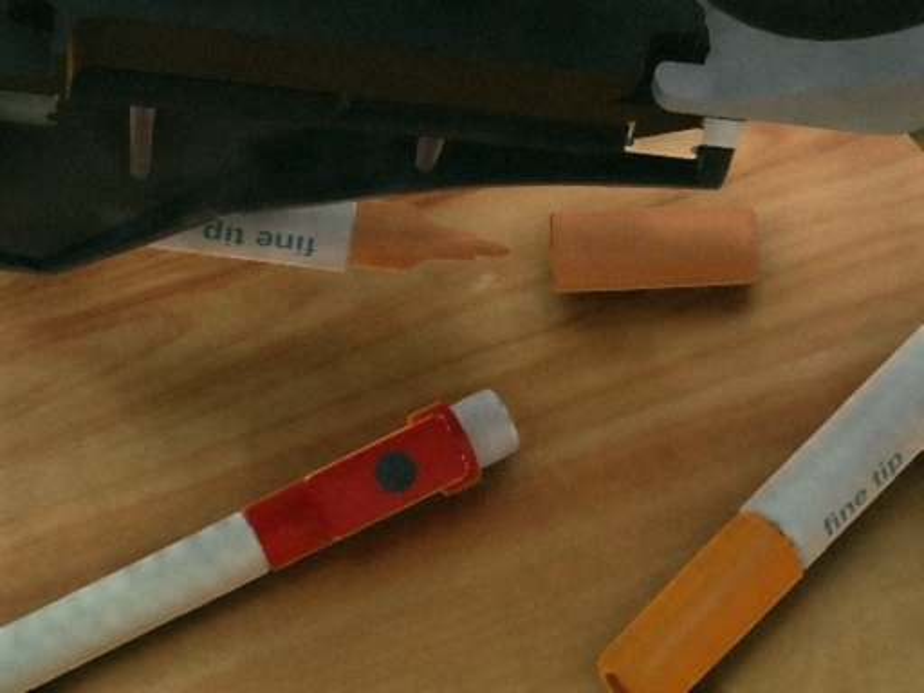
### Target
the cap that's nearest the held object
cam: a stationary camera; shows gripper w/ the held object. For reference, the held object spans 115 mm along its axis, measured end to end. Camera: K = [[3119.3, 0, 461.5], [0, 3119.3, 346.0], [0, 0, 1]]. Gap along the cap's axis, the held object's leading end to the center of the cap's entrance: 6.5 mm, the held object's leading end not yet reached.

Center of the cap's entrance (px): (552, 251)
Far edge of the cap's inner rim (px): (554, 251)
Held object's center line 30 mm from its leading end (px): (312, 226)
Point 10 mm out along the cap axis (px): (487, 254)
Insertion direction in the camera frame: [1.00, -0.03, -0.08]
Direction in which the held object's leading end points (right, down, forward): [0.99, 0.12, 0.07]
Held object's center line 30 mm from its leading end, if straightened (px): (312, 258)
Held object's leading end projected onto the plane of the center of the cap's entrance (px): (551, 249)
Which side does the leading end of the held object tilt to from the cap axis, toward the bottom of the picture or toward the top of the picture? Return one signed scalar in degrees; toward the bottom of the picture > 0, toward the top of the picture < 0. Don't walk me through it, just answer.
9.2
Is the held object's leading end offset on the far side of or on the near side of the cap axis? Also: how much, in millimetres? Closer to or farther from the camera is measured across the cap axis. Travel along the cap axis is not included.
Hard to tell from this view: somewhere between 20.0 mm to the near side and 2.0 mm to the far side. A closer look or another angle would help.
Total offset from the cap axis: 3.2 mm
